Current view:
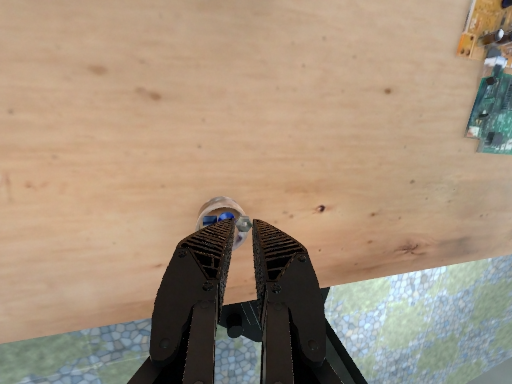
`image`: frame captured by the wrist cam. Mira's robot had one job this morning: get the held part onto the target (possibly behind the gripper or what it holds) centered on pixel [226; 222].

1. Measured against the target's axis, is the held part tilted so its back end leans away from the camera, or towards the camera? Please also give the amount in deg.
Hard to tell from this view: somewhere between 19.0 degrees towards and 20.0 degrees away. A closer look or another angle would help.
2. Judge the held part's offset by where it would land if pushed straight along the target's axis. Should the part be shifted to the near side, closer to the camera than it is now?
No
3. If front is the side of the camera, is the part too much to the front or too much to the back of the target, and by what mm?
Too much to the front, 4.5 mm.
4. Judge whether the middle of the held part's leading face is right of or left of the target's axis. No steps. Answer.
right
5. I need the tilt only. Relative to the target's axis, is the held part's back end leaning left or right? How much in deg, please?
Hard to tell from this view: somewhere between 29.0 degrees left and 10.0 degrees right. A closer look or another angle would help.
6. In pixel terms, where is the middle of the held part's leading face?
(243, 222)
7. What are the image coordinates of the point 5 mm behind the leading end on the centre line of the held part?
(243, 225)
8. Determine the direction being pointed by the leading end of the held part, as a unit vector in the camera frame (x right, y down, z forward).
[-0.04, -0.31, 0.95]
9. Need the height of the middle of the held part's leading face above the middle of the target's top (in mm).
20.4 mm
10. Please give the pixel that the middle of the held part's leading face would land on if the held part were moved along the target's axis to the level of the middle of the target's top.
(240, 213)
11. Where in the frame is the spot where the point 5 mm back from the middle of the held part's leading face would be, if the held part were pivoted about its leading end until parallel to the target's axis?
(245, 225)
